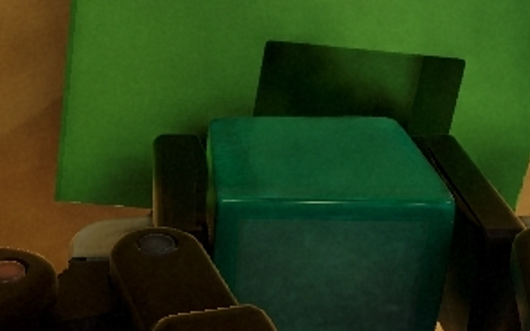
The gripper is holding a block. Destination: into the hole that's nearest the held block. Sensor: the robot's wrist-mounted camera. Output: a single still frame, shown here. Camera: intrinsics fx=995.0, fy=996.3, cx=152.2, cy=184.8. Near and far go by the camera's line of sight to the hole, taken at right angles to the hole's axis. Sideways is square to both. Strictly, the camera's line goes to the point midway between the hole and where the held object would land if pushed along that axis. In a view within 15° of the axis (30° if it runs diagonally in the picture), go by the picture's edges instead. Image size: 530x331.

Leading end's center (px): (297, 181)
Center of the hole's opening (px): (352, 123)
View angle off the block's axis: 25°
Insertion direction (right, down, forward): [-0.05, -0.41, 0.91]
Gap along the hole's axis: 2.6 mm
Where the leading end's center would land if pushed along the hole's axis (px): (294, 176)

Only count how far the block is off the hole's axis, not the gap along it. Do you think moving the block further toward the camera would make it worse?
No

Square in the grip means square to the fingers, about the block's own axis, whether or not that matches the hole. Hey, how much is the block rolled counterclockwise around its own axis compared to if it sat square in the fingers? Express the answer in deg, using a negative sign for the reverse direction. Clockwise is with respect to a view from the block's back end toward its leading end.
-1

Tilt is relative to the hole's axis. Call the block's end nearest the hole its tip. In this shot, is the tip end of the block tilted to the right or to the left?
It's tilted to the right.

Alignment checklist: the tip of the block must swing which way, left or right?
left

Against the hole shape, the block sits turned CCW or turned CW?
CCW

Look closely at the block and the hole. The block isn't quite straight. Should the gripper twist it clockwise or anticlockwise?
clockwise
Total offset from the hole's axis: 13.5 mm
